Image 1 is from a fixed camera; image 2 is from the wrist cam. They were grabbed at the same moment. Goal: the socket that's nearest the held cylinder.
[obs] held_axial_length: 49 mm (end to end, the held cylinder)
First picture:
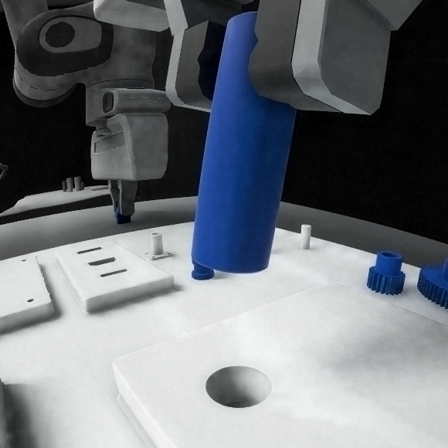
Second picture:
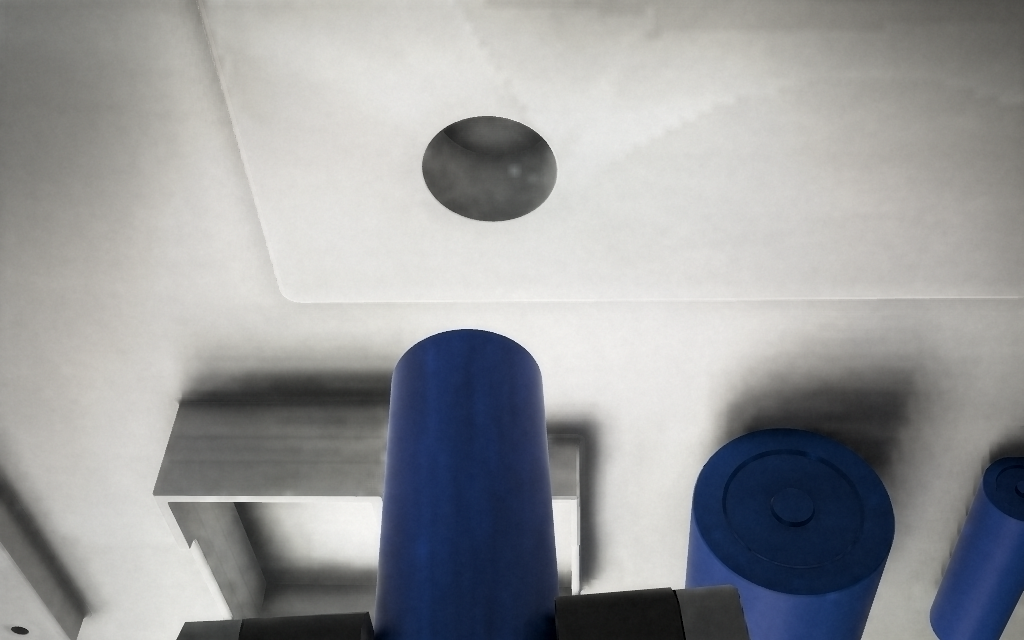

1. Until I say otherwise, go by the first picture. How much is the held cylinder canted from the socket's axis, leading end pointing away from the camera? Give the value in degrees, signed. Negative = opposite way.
-1
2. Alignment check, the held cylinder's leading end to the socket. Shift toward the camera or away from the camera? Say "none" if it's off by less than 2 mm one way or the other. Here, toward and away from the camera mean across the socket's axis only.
none
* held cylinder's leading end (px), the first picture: (229, 260)
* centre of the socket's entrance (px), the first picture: (239, 384)
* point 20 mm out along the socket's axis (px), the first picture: (239, 315)
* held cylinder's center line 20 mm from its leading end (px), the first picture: (244, 163)
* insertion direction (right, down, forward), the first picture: [-0.02, 0.92, 0.40]
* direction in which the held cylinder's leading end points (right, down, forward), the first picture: [-0.16, 0.91, 0.38]
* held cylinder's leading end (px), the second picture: (467, 383)
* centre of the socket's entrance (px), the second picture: (489, 171)
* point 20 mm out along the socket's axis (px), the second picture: (480, 284)
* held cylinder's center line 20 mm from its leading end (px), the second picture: (467, 529)
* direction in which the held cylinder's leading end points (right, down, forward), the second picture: [-0.03, -0.64, 0.77]
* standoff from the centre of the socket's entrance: 32.9 mm
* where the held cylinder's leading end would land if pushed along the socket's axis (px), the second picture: (484, 183)
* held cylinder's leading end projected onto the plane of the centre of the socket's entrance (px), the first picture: (231, 386)
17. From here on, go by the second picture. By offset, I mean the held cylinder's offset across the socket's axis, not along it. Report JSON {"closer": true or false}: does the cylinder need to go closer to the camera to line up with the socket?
{"closer": true}
